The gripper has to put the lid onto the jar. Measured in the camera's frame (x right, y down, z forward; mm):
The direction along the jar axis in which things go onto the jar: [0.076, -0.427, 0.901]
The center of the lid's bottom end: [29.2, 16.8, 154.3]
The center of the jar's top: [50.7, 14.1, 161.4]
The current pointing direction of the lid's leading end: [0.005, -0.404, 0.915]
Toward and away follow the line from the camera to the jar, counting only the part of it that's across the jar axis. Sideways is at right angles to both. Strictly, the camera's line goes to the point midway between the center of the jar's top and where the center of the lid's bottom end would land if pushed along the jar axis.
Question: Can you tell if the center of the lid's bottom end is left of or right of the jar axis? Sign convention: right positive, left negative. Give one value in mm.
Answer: -19
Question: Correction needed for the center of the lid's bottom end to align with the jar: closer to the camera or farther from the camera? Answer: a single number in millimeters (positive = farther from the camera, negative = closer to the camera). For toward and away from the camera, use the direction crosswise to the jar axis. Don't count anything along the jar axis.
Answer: +8
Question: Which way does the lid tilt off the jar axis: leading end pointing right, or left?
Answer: left
